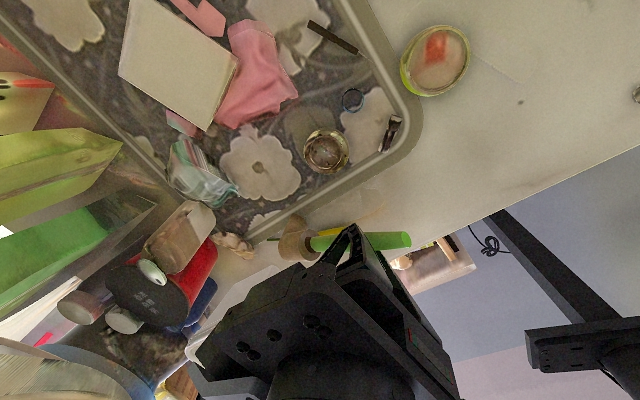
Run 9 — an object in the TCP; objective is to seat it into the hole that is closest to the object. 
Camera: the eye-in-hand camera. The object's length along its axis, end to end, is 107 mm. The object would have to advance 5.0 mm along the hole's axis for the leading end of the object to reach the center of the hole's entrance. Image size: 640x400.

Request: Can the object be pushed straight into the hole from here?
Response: No. Tilt the object's rear end 7° away from the camera, pivoting on its leading end. Then guide it straight in.

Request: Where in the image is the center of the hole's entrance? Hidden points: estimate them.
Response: (310, 245)

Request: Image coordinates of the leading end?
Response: (314, 244)

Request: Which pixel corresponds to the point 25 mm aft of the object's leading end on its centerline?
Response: (328, 243)

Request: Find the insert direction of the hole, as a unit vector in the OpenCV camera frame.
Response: [-0.64, 0.20, 0.75]

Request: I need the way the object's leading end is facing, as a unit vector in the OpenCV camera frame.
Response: [-0.54, 0.18, 0.82]

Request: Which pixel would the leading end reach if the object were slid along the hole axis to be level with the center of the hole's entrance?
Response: (311, 245)

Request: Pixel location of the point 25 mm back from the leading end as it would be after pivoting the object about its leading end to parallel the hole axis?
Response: (331, 242)
